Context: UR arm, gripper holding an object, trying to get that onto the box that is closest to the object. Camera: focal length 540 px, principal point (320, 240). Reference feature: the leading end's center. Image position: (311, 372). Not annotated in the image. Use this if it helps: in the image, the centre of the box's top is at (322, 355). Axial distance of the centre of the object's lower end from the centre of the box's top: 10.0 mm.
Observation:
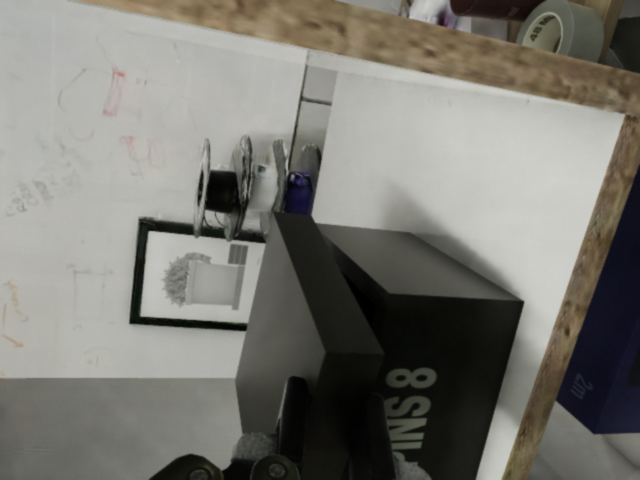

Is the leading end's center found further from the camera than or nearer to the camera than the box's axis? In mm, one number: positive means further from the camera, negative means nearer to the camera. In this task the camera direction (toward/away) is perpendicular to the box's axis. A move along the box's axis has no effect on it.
-13.3

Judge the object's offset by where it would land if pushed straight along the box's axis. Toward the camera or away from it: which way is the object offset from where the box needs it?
Toward

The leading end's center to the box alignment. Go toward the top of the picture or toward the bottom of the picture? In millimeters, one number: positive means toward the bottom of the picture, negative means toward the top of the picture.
-7.1

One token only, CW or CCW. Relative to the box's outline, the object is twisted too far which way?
CW

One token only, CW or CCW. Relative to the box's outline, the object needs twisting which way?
CCW

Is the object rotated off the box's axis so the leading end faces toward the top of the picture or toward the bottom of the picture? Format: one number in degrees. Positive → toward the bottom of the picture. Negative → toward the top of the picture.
1.3
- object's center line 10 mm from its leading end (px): (288, 371)
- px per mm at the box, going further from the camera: 0.7
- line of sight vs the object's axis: 71.3°
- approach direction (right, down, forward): [0.94, 0.08, 0.32]
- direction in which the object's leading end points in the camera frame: [0.94, 0.10, 0.32]
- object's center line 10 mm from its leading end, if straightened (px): (288, 372)
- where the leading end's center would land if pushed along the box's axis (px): (333, 372)
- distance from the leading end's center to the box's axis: 15.1 mm
